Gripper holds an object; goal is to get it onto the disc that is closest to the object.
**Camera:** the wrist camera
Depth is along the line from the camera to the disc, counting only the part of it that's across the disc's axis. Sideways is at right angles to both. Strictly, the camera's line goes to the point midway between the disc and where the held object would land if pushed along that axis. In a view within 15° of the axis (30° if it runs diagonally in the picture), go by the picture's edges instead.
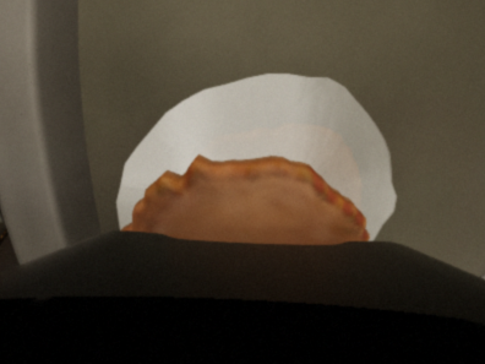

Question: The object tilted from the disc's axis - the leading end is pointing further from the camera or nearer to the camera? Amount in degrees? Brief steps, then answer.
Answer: Leading end at (245, 249)
10 mm back along its center line: (245, 270)
If it were straight, that would be at (251, 265)
The difference has a component of 3.6 px further from the camera
At about 2.03 px/mm, that's 3.6 / 2.03 = 1.8 mm
Its tail end leans asin(1.8 / 10) = 10° that way, so its leading end points nearer to the camera
Answer: nearer, 10 degrees
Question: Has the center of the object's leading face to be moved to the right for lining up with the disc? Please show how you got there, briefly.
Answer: Leading end at (245, 249), disc at (272, 221)
Gap along the axis ≈ 20.9 mm
Pushed straight on, it lands at (236, 221)
Its miss has a component of 33.1 px to the left
Scale that way ≈ 2.23 px/mm
Offset = 33.1 / 2.23 = 14.8 mm
Answer: yes
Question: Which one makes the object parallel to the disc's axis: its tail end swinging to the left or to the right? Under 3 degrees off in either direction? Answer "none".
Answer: right
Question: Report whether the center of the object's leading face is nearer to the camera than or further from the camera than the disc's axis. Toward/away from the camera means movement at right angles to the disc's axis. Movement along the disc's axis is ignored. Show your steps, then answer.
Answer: Leading end at (245, 249), disc at (272, 221)
Gap along the axis ≈ 20.9 mm
Pushed straight on, it lands at (236, 221)
Its miss has a component of 15.3 px nearer to the camera
Scale that way ≈ 1.83 px/mm
Offset = 15.3 / 1.83 = 8.4 mm
Answer: nearer
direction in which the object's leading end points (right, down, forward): [0.03, -0.61, 0.79]
